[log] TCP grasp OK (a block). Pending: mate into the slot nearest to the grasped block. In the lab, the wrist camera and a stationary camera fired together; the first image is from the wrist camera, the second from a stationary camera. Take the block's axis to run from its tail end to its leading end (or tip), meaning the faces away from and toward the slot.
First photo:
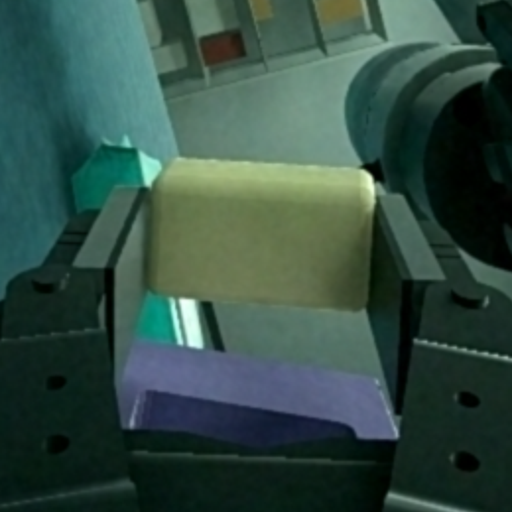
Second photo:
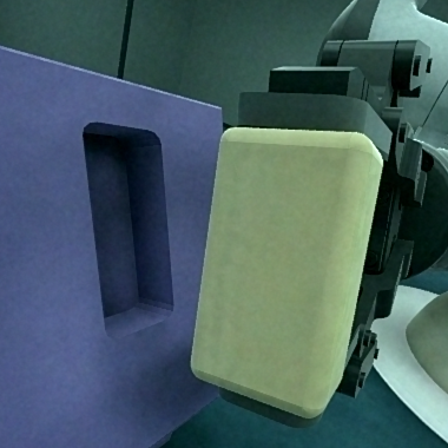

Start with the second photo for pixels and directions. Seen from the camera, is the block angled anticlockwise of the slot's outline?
No
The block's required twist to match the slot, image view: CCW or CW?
CCW
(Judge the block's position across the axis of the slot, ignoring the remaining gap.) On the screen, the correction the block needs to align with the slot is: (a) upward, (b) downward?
(a) upward
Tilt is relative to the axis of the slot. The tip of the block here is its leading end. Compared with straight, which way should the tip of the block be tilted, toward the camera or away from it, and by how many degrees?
Away from the camera, 10.0°
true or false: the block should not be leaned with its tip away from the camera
false
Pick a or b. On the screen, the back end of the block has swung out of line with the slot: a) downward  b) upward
a
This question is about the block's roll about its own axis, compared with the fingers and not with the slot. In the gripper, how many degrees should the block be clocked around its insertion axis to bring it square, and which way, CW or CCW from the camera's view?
6.2° CCW
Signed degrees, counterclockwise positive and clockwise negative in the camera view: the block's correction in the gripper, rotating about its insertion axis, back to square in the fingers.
6.2°
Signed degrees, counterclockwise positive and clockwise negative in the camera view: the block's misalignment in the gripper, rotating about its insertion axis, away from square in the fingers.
-6.2°
